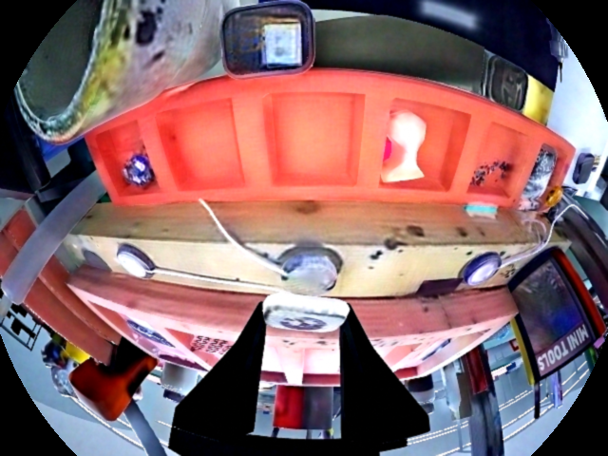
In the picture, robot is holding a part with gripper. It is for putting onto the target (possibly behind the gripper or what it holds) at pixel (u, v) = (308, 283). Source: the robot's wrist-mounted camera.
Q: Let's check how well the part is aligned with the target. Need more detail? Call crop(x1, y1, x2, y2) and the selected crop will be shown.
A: crop(250, 220, 370, 340)
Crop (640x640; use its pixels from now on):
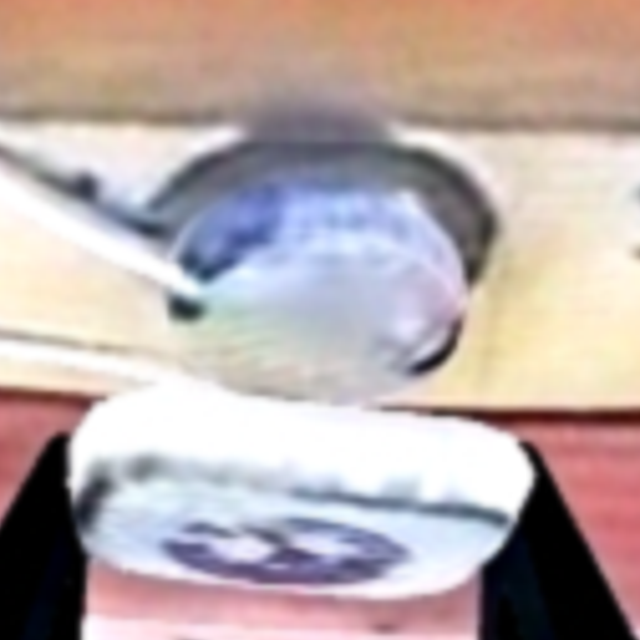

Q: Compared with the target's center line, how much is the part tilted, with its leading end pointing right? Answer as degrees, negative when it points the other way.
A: 1

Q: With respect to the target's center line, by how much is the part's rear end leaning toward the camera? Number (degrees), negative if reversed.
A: -8

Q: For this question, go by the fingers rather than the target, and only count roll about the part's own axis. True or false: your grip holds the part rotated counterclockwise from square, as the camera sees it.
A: False

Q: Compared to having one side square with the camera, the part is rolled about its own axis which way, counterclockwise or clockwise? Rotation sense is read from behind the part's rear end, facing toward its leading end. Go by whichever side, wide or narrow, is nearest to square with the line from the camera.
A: Clockwise

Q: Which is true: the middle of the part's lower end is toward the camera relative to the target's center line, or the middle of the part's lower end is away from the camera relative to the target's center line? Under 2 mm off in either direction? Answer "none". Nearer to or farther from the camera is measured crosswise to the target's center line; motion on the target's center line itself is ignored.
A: none

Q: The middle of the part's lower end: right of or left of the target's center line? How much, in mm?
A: Left, 2 mm

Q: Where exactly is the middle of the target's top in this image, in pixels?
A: (312, 335)

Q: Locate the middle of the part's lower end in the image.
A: (291, 460)

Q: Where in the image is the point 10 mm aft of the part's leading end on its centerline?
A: (287, 548)

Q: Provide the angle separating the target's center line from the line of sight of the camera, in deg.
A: 55 degrees

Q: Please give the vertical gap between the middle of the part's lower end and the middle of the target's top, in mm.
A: 17 mm

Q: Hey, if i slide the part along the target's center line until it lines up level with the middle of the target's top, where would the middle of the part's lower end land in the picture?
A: (297, 333)
